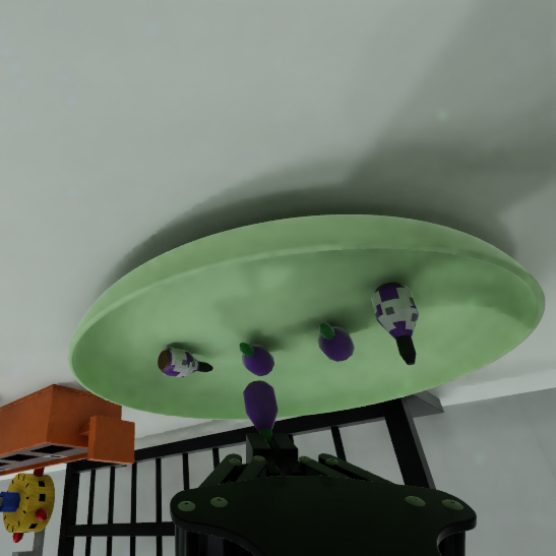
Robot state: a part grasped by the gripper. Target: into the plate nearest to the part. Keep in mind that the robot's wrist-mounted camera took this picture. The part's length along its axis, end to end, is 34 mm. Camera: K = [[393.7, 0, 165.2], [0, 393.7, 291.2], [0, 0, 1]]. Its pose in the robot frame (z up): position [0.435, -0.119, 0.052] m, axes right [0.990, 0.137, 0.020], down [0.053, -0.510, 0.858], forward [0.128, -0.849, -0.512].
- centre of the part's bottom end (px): [257, 385]
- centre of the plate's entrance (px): [279, 371]
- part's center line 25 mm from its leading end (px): [265, 435]
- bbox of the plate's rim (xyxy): [72, 249, 535, 418]
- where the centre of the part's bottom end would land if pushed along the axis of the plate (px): [257, 381]
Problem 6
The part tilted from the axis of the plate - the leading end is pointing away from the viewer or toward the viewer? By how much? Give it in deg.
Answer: away, 8.8°
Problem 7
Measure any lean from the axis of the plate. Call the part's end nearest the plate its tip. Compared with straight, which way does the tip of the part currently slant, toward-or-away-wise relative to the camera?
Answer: Away from the camera
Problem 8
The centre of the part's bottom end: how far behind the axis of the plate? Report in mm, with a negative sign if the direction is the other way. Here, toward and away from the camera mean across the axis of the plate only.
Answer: 12
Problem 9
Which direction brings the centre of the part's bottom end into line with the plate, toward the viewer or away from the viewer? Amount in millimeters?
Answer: toward, 12 mm
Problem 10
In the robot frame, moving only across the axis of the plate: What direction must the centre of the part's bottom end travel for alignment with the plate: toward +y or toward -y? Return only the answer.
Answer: +y
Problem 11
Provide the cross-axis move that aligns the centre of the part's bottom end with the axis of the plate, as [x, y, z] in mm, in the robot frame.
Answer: [5.4, 15.9, 0.0]
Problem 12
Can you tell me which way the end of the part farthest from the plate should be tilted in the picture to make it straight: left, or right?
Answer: Left
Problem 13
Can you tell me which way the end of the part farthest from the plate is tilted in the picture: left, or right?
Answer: Right
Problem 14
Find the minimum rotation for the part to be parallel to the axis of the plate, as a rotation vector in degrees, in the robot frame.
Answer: [9, 2, 0]
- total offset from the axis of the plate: 17 mm
